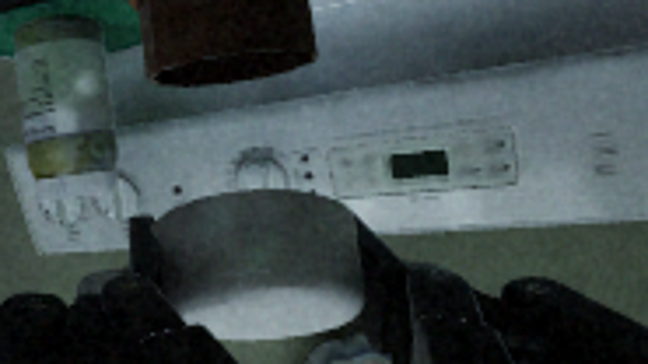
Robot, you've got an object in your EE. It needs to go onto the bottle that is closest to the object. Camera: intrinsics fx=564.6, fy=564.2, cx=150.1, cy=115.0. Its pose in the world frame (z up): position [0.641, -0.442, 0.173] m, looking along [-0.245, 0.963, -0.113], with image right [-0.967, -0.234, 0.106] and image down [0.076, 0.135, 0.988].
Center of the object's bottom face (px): (249, 230)
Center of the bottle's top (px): (231, 70)
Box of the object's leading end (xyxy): [149, 187, 354, 261]
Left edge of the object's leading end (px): (150, 238)
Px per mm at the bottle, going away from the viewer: 0.6
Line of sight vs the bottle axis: 80°
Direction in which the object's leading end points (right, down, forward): [-0.02, -0.84, 0.53]
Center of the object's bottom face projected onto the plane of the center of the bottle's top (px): (229, 71)

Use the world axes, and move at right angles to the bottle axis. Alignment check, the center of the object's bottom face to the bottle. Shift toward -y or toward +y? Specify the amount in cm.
Unclear from this view: probably between 0.50 cm -y and 0.60 cm +y. I'd look again from closer, or from another side.

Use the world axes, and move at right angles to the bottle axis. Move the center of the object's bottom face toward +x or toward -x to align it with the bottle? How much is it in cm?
-x, 0.06 cm

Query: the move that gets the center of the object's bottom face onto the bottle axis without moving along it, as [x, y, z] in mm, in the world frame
[-0.6, 0.1, 0.0]

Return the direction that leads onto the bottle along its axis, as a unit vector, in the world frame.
[0.00, 0.00, -1.00]

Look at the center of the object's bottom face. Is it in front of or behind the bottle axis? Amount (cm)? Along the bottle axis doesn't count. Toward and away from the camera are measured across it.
Unclear from this view: somewhere between 1.70 cm in front and 0.70 cm behind. A closer look or another angle would help.

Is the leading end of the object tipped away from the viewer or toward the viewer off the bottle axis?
Away

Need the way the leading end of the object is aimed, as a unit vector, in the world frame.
[-0.18, 0.41, -0.90]
